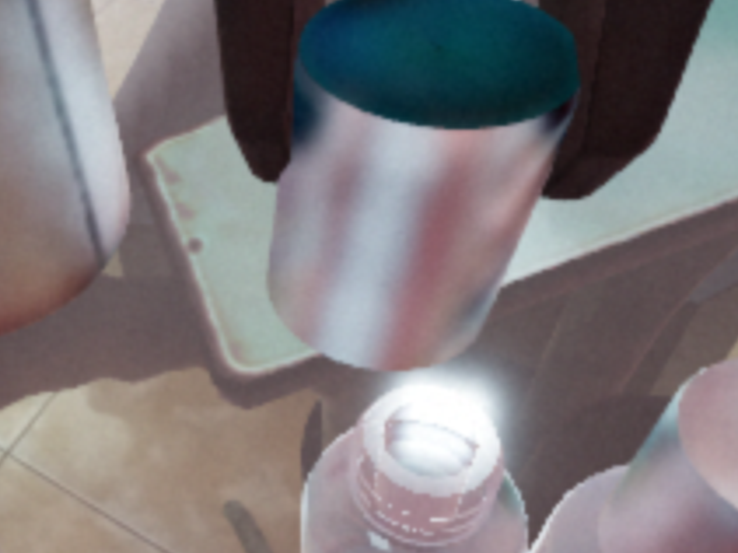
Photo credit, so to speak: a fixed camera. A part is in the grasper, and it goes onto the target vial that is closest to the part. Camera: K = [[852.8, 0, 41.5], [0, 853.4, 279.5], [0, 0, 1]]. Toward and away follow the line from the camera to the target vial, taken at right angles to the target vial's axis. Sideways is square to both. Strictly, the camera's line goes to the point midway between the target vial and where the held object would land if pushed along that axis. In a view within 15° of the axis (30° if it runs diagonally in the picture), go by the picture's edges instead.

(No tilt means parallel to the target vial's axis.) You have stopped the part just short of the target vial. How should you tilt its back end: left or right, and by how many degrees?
Left, 5°

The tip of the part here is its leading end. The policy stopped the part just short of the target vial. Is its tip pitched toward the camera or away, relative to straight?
Its tip is pitched toward the camera.

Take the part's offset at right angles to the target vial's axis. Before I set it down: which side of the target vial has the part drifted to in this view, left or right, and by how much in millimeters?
Left, 6.4 millimeters

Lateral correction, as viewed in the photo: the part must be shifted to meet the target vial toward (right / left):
Right
